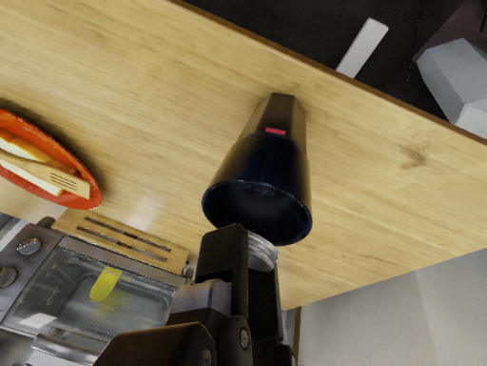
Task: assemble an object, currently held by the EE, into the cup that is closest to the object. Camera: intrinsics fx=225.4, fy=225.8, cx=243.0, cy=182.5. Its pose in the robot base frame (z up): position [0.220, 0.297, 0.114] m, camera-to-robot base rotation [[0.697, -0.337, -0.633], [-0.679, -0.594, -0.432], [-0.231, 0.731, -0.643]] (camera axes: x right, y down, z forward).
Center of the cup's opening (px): (254, 218)
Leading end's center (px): (249, 241)
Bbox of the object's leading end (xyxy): [222, 225, 278, 256]
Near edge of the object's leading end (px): (251, 231)
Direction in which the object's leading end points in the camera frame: [0.40, -0.77, 0.49]
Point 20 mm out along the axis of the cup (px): (247, 245)
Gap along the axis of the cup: 30.7 mm
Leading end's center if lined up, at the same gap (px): (243, 261)
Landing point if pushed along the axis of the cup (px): (260, 195)
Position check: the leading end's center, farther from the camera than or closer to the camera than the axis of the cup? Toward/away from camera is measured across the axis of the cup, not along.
Closer
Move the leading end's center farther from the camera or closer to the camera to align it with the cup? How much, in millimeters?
Farther, 26.9 mm
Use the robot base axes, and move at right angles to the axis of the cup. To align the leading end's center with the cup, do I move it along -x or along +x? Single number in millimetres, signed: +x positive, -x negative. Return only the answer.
-20.9
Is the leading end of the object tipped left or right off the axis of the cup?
Right
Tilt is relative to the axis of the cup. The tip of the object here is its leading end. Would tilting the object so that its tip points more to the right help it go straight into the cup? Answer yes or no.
no
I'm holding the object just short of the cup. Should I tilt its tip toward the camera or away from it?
Away from the camera.
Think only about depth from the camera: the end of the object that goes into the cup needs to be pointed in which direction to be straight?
Away from the camera
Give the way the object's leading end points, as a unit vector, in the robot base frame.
[0.23, -0.03, -0.97]
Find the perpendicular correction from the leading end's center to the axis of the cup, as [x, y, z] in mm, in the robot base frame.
[-20.9, -17.0, 0.0]
